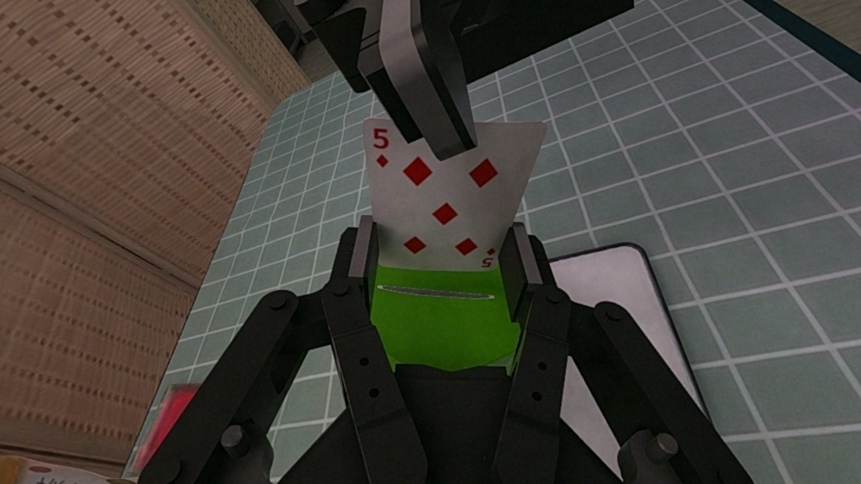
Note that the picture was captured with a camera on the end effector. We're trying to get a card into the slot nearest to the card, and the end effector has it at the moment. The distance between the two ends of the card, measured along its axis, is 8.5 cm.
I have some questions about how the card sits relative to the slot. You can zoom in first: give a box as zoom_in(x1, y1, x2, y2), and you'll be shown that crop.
zoom_in(310, 40, 610, 340)
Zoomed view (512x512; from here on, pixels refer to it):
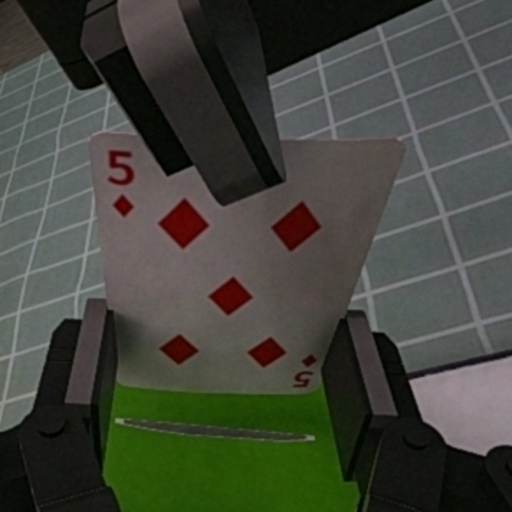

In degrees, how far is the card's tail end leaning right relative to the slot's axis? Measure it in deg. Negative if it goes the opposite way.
-3

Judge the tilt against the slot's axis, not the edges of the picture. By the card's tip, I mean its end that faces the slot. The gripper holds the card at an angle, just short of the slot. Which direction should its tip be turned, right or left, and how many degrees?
Left, 3 degrees

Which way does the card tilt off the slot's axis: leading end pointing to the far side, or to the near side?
Far side

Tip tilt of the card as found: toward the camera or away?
As found, the tip is tilted 14° away from the camera.

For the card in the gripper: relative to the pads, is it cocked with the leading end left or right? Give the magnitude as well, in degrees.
0°

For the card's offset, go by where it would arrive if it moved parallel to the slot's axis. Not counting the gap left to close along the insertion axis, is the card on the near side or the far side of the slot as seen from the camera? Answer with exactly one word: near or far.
near
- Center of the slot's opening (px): (216, 432)
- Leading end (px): (216, 391)
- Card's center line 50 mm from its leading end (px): (233, 272)
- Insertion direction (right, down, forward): [-0.15, 0.74, 0.66]
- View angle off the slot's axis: 42°
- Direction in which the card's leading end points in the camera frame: [-0.06, 0.56, 0.82]
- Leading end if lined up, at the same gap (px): (230, 376)
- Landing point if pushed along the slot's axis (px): (203, 446)
